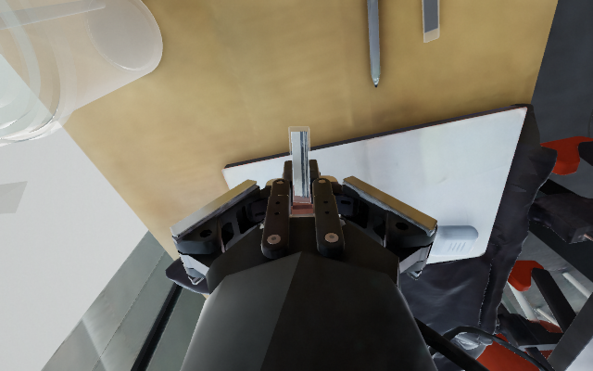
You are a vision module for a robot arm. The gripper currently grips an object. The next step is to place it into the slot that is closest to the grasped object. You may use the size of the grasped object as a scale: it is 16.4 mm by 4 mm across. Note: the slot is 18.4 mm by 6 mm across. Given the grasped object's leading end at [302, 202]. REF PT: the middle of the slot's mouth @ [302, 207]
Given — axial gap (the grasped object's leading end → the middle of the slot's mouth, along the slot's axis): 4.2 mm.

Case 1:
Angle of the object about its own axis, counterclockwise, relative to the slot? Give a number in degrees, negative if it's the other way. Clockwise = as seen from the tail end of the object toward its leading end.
-12.5
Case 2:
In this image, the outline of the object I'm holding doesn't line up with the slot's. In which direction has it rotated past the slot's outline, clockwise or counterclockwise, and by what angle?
Clockwise, 12.5°.
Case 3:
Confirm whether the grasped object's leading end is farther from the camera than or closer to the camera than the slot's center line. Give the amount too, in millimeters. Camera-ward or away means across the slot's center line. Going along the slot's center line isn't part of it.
2 mm farther
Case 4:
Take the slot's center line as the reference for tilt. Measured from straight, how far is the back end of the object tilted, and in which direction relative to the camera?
7.2°, away from the camera
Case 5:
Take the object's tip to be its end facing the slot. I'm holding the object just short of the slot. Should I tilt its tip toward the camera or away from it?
Away from the camera.
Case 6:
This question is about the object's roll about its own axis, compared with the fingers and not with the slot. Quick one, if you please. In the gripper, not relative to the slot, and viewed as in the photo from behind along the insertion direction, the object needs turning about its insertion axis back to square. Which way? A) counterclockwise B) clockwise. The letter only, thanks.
A
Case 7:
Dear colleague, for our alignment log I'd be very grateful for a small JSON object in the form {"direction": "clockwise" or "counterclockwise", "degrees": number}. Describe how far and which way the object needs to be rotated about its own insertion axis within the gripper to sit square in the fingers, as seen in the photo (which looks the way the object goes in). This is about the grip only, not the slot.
{"direction": "counterclockwise", "degrees": 12.1}
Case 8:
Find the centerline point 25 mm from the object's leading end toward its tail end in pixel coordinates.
[301, 176]
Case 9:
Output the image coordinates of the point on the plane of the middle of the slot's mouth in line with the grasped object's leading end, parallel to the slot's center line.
[302, 205]
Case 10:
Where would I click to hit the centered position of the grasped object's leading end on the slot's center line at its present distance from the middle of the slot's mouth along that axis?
[302, 203]
